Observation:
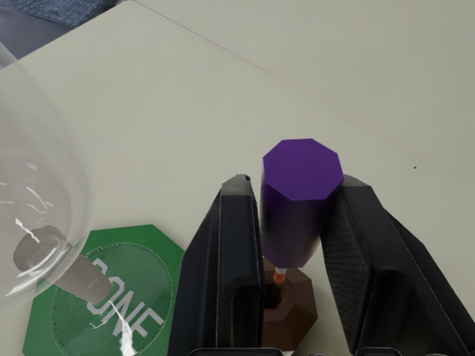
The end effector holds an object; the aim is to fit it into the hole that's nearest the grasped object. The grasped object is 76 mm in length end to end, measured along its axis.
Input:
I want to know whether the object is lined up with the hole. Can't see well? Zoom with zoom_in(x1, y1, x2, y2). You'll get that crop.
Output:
zoom_in(200, 230, 300, 330)
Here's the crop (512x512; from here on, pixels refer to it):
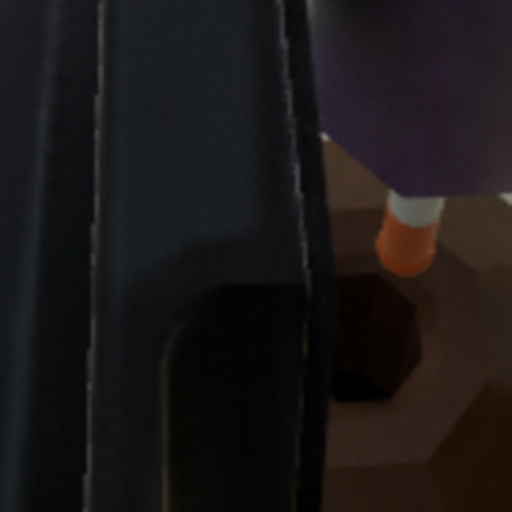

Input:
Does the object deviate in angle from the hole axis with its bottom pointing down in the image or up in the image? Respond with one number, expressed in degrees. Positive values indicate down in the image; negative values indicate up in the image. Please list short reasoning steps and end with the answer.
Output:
Bottom at (403, 256)
30 mm back along its center line: (436, 100)
If it were straight, that would be at (431, 124)
The difference has a component of 23.9 px up in the image
At about 14.5 px/mm, that's 23.9 / 14.5 = 1.6 mm
Its upper end leans asin(1.6 / 30) = 3° that way, so its bottom points down in the image
Answer: +3

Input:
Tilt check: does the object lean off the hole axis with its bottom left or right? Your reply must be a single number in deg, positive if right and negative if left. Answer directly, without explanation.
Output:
-1

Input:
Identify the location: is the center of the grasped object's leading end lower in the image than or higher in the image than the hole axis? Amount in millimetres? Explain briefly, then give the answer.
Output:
Bottom at (403, 256), hole at (358, 332)
Gap along the axis ≈ 17.6 mm
Pushed straight in, it lands at (391, 313)
Its miss has a component of 18.3 px up in the image
Scale that way ≈ 11.57 px/mm
Offset = 18.3 / 11.57 = 1.6 mm
Answer: Higher, 1.6 mm
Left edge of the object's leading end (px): (376, 256)
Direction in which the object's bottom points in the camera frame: [0.02, 0.58, 0.81]
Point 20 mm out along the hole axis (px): (368, 268)
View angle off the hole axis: 14°
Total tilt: 3°
